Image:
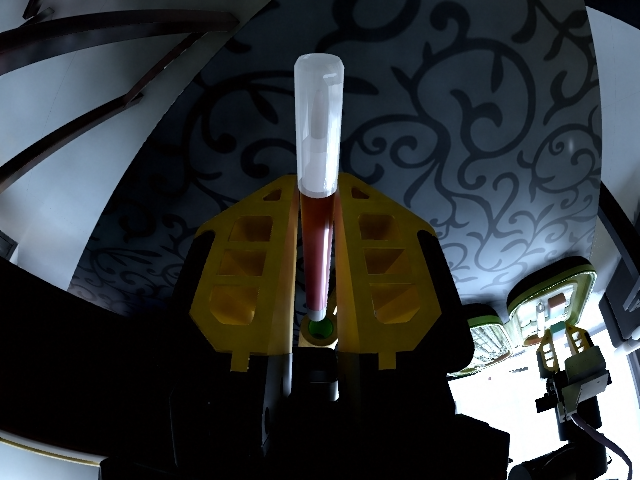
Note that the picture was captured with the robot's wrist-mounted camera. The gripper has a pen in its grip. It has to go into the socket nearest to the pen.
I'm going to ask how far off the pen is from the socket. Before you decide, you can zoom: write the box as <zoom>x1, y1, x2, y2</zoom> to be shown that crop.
<zoom>270, 270, 370, 370</zoom>
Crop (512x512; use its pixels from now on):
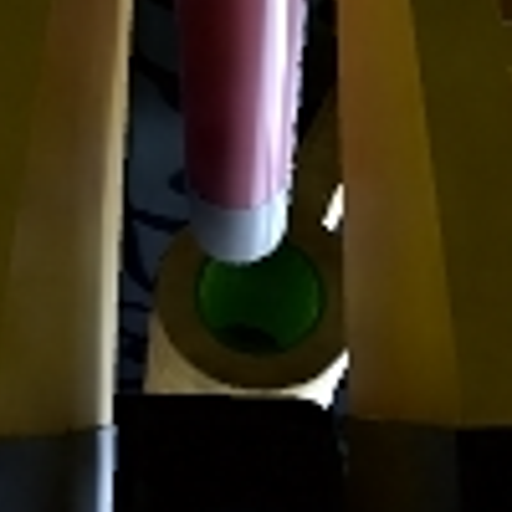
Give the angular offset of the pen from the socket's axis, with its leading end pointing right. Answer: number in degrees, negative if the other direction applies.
+4.2
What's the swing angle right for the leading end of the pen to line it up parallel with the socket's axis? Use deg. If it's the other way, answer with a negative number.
-4.2
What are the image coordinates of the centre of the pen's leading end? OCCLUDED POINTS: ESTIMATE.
(237, 222)
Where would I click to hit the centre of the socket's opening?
(259, 293)
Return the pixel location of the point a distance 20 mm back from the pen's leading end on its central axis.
(238, 145)
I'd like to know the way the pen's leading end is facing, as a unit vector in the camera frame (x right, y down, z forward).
[-0.01, 0.62, 0.78]
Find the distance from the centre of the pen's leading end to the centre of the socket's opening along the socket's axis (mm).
22.1
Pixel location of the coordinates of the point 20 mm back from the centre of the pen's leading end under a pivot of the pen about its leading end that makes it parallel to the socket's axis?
(252, 144)
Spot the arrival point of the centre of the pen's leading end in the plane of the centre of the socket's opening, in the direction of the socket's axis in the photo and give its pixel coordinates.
(223, 293)
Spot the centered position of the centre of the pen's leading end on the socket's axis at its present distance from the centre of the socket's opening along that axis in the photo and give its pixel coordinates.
(277, 223)
